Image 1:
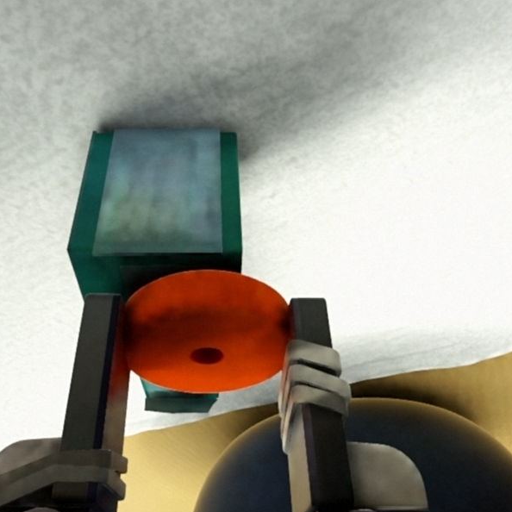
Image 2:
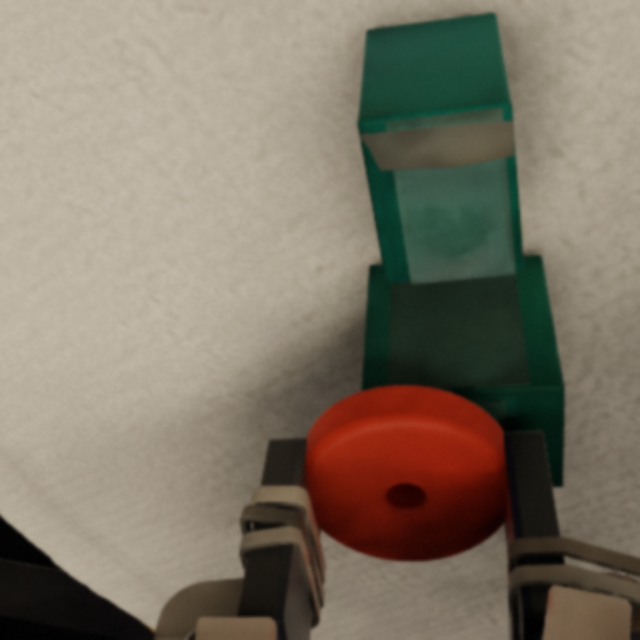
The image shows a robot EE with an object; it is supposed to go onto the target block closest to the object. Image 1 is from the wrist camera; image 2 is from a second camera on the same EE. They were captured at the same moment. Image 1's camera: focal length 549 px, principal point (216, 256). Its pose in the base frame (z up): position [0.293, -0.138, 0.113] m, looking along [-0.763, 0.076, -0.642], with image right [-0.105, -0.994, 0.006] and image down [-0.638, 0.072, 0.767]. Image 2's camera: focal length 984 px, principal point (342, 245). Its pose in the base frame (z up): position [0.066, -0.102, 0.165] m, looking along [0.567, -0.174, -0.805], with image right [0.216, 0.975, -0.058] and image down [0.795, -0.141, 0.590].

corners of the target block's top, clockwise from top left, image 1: (66, 252), (242, 251), (238, 324), (90, 325)
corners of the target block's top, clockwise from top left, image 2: (361, 400), (563, 391), (561, 493), (376, 499)
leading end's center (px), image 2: (407, 455)
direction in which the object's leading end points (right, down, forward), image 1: [-0.02, -0.77, 0.64]
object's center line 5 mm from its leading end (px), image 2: (406, 478)
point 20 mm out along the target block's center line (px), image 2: (469, 541)
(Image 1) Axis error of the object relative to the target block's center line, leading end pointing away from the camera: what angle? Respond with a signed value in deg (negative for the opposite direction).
0
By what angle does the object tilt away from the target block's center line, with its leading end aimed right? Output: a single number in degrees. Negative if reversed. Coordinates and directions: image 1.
-1
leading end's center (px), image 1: (206, 318)
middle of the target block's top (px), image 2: (464, 448)
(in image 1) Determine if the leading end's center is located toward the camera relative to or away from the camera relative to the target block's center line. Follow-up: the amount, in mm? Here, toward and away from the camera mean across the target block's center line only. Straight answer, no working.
2.9 mm away
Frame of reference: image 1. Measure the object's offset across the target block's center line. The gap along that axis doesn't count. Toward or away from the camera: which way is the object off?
Away from the camera
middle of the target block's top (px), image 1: (159, 291)
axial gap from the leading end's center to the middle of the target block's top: 4.5 mm
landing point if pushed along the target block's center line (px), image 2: (407, 436)
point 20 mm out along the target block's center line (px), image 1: (153, 376)
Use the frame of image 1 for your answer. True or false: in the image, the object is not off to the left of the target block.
True
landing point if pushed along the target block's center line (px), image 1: (206, 301)
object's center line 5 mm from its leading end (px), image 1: (206, 338)
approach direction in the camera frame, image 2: [0.06, -0.59, 0.81]
